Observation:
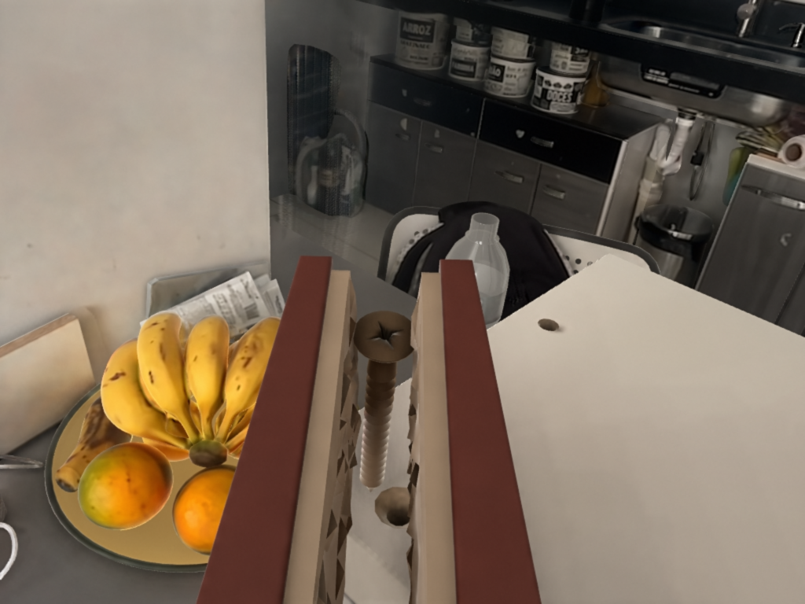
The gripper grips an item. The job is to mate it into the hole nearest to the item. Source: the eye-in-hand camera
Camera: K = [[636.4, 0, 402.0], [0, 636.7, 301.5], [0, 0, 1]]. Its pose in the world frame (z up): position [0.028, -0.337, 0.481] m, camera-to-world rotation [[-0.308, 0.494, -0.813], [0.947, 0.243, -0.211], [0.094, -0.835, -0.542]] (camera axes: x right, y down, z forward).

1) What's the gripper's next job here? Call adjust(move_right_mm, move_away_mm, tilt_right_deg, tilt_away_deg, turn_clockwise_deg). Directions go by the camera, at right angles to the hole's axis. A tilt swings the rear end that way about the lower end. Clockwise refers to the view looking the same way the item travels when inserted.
adjust(4.7, -1.4, 0, 13, 0)
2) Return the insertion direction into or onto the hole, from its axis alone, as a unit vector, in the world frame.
[0.00, 0.00, -1.00]
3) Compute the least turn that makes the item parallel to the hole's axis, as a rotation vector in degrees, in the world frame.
[3, -13, 0]
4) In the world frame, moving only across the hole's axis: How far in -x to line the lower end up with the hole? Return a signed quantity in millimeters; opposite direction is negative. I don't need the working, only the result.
-0.3
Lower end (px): [370, 492]
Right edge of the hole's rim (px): [421, 509]
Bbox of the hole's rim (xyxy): [378, 490, 421, 525]
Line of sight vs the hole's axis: 39°
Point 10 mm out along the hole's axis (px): [406, 460]
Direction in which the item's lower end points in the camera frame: [-0.08, 0.69, 0.72]
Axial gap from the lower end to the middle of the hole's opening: 0.7 mm
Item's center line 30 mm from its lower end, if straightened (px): [386, 332]
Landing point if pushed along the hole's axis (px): [370, 495]
